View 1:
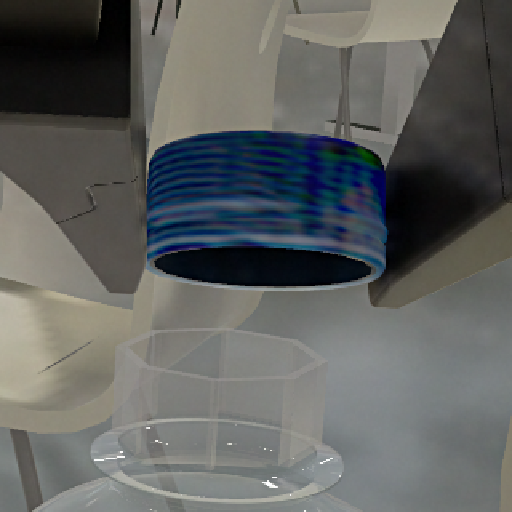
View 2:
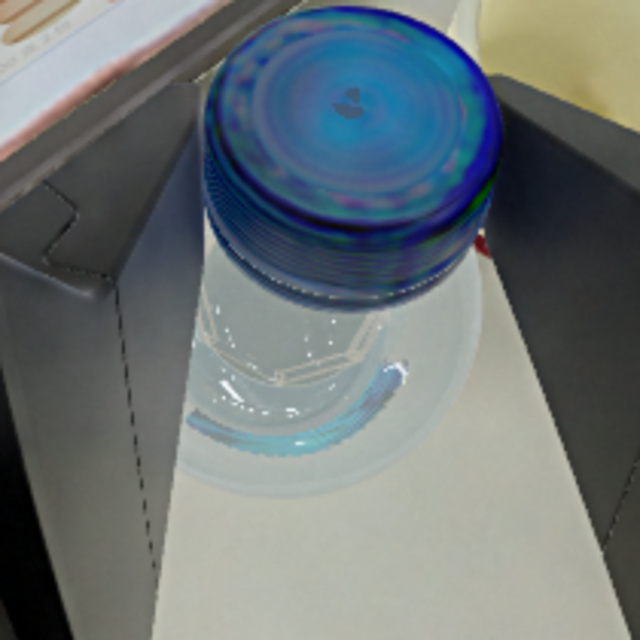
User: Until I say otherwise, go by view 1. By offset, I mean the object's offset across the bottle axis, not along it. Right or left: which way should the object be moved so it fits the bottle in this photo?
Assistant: left

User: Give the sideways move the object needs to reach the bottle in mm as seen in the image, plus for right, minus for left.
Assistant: -4.7 mm

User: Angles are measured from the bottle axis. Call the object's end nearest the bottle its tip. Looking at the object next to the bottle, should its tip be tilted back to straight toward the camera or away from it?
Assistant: Its tip should be tilted back away from the camera.

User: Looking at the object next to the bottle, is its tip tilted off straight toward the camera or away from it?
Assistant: Its tip is tilted off toward the camera.

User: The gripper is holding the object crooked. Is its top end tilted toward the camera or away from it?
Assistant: away

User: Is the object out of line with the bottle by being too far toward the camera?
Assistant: No
